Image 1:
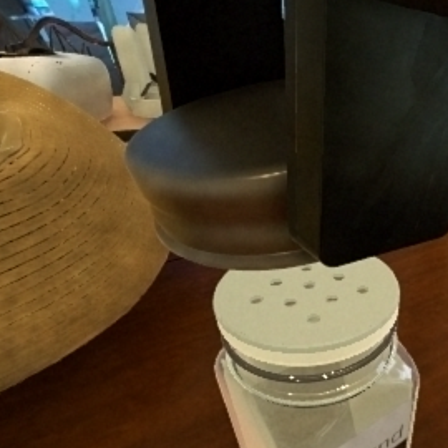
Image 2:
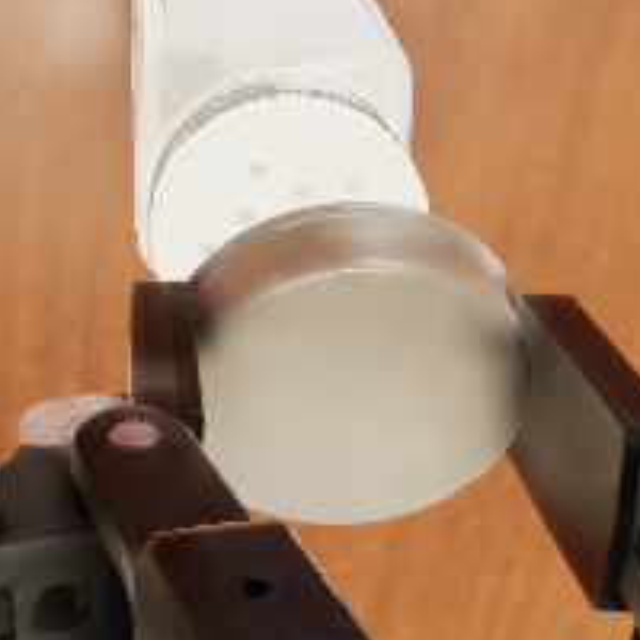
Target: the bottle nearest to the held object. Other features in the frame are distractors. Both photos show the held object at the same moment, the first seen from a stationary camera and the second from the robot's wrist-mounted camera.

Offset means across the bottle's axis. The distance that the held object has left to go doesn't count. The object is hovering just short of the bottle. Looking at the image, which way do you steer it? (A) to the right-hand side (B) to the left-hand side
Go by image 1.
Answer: A
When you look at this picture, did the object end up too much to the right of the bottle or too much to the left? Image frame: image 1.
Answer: left
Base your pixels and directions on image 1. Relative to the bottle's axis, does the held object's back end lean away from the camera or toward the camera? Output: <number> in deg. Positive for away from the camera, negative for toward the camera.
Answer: -5
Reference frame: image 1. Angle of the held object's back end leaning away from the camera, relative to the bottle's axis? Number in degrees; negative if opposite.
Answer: -5
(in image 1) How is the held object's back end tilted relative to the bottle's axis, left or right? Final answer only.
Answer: left
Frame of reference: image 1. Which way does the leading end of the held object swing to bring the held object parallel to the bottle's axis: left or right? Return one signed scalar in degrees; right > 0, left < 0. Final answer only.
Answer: -8
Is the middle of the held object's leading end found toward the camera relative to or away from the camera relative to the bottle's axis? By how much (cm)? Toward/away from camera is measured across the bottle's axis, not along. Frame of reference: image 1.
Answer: 0.5 cm toward
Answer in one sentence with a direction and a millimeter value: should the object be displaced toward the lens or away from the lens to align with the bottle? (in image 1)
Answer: It should be displaced 5 mm away from the lens.
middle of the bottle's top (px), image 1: (309, 284)
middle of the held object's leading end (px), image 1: (294, 189)
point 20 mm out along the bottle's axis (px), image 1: (300, 194)
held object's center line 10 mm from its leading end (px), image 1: (278, 127)
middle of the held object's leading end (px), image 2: (338, 341)
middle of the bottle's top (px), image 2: (290, 239)
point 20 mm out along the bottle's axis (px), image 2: (308, 308)
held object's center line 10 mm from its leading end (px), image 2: (350, 395)
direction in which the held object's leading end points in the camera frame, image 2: [0.00, -0.56, 0.83]
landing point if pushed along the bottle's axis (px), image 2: (314, 259)
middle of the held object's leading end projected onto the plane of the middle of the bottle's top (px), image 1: (305, 297)
